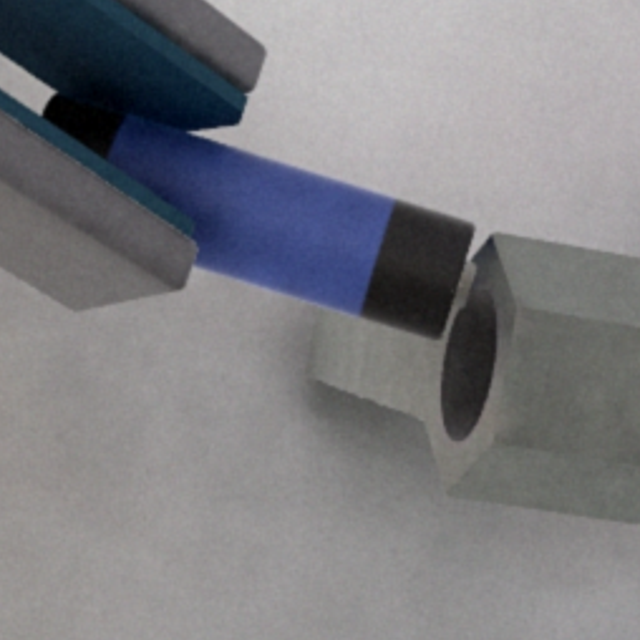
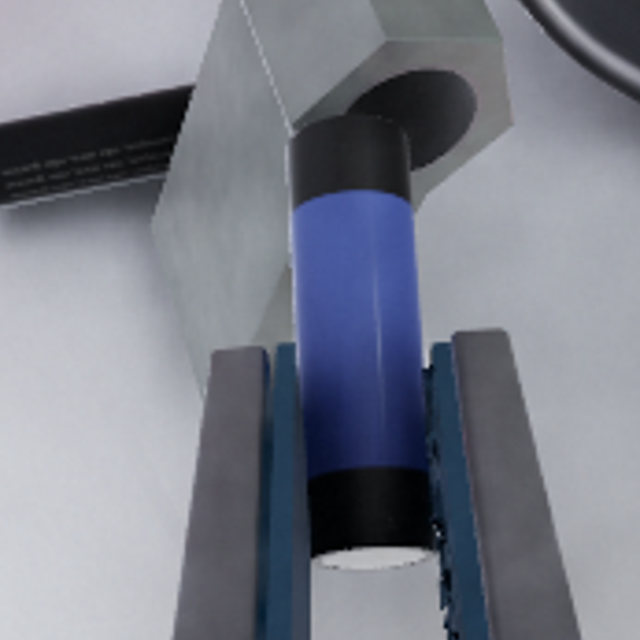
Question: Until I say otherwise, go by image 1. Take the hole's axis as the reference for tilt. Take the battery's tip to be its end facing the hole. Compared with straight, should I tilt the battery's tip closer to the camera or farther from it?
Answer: Farther from the camera.

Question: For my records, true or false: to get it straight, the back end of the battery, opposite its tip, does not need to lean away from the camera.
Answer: True

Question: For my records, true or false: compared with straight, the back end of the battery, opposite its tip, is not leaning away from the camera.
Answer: False

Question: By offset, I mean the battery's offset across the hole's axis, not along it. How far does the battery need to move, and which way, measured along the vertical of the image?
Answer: 8 mm toward the bottom

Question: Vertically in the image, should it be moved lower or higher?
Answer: Lower

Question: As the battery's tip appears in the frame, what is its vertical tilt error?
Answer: Tip tilted down

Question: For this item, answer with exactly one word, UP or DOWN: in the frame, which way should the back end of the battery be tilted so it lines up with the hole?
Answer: DOWN

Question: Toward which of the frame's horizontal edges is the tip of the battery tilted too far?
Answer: Toward the bottom edge
